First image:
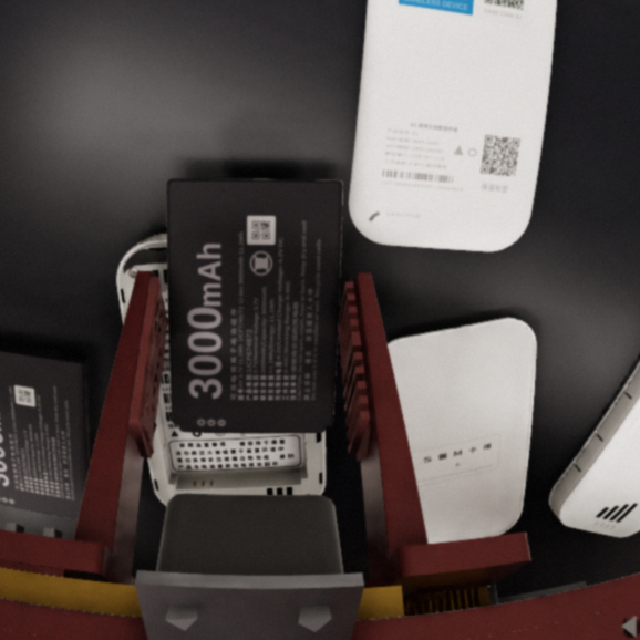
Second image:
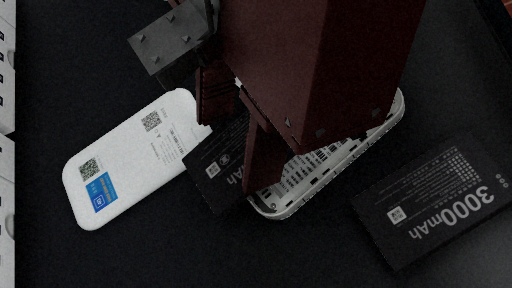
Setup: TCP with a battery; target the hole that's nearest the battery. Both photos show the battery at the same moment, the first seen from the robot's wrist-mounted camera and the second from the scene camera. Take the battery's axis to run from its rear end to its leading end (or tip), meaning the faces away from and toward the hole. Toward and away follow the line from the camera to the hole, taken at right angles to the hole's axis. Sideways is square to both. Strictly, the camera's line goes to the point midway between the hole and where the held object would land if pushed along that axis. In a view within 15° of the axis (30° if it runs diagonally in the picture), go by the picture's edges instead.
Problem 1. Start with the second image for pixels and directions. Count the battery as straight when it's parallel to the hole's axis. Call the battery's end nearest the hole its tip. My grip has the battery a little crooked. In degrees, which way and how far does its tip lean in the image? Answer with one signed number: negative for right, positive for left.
-7°
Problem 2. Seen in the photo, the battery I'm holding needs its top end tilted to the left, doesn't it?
No
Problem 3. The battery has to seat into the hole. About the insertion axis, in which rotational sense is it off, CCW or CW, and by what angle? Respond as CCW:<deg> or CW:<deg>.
CW:5
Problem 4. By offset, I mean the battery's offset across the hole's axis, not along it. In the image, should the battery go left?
No
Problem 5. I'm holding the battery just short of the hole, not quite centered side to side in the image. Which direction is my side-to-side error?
Leftward.
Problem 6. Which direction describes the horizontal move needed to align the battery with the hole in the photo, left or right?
Right
